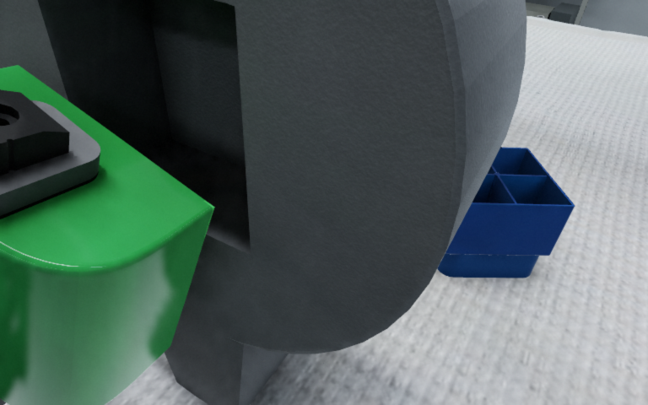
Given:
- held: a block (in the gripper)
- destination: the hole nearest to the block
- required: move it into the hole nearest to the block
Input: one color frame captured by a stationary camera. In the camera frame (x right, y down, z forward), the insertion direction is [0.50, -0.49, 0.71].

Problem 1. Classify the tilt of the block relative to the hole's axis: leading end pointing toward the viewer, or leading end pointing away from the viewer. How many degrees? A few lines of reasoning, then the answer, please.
If it were straight, the block would be seen about 67° from end-on
It's seen about 61° from end-on
Its rear end leans 67 - 61 = 6° toward the viewer, so its leading end points away from the viewer
Answer: away, 6°
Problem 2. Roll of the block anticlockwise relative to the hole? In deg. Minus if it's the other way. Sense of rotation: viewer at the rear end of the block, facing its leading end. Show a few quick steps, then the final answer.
Across its leading end, its midline runs from (19, 160) to (189, 288)
Matched to the hole, that would run from (24, 188) to (191, 261)
So it's rolled about 19° clockwise
Answer: -19
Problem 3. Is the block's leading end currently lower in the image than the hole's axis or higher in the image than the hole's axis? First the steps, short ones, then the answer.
Leading end at (101, 222), hole at (144, 116)
Gap along the axis ≈ 15.2 mm
Pushed straight in, it lands at (144, 196)
Its miss has a component of 69.1 px toward the bottom of the picture
Scale that way ≈ 3.7 px/mm
Offset = 69.1 / 3.7 = 18.7 mm
Answer: lower
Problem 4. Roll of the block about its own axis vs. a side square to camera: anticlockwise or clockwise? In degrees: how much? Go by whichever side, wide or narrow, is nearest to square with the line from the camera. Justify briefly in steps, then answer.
Across its leading end, its midline runs from (19, 160) to (189, 288)
Square to the camera, that would run from (30, 121) to (164, 312)
So it's rolled about 33° anticlockwise
Answer: anticlockwise, 33°
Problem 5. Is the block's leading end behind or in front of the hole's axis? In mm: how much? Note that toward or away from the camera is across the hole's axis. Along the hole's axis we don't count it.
behind, 22.7 mm
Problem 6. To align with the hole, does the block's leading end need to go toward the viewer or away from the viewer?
toward
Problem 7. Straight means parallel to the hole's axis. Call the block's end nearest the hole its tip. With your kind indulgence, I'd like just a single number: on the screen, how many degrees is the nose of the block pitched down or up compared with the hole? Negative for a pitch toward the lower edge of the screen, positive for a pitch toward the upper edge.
-2°
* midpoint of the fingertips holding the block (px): (63, 244)
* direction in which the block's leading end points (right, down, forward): [0.44, -0.44, 0.79]
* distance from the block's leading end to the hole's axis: 29.4 mm
